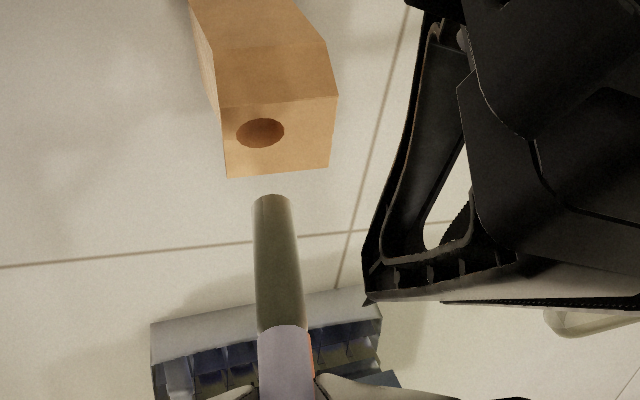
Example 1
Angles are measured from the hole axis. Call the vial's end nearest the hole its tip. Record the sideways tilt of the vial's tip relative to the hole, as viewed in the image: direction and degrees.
Right, 3°
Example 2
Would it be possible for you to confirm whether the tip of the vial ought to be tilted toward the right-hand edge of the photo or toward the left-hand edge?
It ought to be tilted toward the left-hand edge.
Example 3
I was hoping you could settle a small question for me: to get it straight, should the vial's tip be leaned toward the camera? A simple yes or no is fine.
Yes
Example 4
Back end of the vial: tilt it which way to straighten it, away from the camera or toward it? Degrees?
Away from the camera, 16°
